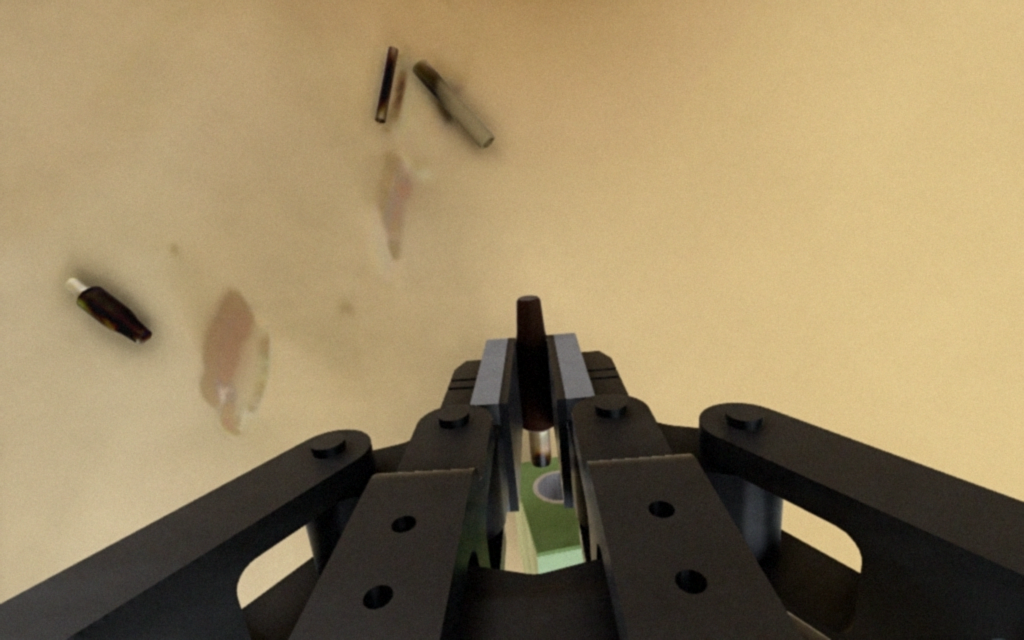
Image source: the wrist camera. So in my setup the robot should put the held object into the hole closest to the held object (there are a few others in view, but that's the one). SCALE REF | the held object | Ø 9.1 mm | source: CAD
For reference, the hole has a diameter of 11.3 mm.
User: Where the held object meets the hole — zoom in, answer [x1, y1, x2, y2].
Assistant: [440, 340, 660, 560]
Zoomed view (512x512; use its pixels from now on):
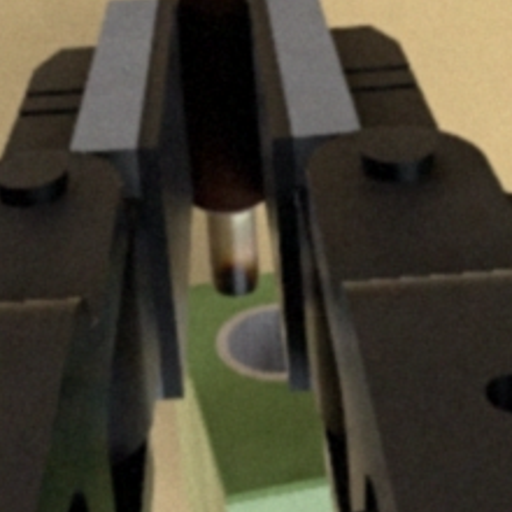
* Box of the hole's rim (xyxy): [227, 310, 330, 372]
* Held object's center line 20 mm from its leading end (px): [222, 116]
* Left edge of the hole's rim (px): [226, 343]
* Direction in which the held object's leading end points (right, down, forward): [0.09, 0.95, 0.30]
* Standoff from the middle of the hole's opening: 6 mm
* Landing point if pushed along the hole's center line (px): [239, 332]
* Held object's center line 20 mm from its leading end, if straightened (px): [222, 117]
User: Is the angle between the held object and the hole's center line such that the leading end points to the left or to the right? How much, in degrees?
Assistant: 0°
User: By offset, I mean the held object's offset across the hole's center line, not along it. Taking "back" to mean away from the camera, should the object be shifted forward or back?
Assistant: forward
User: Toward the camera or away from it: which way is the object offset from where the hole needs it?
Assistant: Away
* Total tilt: 0°
